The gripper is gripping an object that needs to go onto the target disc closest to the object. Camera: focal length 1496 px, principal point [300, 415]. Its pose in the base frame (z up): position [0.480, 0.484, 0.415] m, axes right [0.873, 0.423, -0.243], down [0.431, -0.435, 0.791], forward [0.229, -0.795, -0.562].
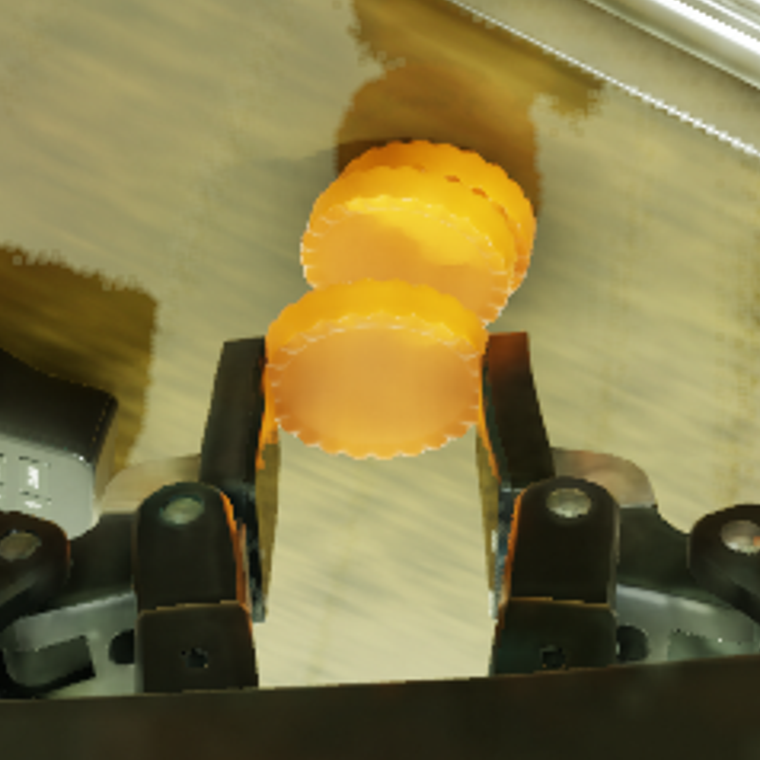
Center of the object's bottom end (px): [376, 354]
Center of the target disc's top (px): [403, 275]
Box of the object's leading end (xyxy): [263, 276, 490, 423]
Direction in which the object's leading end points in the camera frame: [0.03, -0.79, 0.61]
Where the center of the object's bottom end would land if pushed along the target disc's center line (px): [403, 255]
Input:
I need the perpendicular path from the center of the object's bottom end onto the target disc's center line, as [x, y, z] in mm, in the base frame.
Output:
[2.0, -3.8, 0.0]
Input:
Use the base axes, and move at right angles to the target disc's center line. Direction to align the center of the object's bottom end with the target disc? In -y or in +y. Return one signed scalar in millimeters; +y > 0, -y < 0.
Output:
-4
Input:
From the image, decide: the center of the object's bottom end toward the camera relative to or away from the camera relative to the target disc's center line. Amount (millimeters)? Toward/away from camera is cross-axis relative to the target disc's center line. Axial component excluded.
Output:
Toward, 4 mm
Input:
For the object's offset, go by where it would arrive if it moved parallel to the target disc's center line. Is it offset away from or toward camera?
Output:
Toward
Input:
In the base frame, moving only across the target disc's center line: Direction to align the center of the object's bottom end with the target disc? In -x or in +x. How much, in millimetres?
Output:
+x, 2 mm
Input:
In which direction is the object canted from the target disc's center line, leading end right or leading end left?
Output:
Left
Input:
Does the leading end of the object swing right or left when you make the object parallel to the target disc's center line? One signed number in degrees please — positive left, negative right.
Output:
-12
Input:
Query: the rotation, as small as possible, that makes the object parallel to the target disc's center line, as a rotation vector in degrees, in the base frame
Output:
[8, -10, 0]
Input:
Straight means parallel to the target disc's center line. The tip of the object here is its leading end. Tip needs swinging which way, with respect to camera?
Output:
Toward the camera.
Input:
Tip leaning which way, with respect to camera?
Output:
Away from the camera.
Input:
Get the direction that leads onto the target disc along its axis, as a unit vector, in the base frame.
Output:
[0.00, 0.00, -1.00]
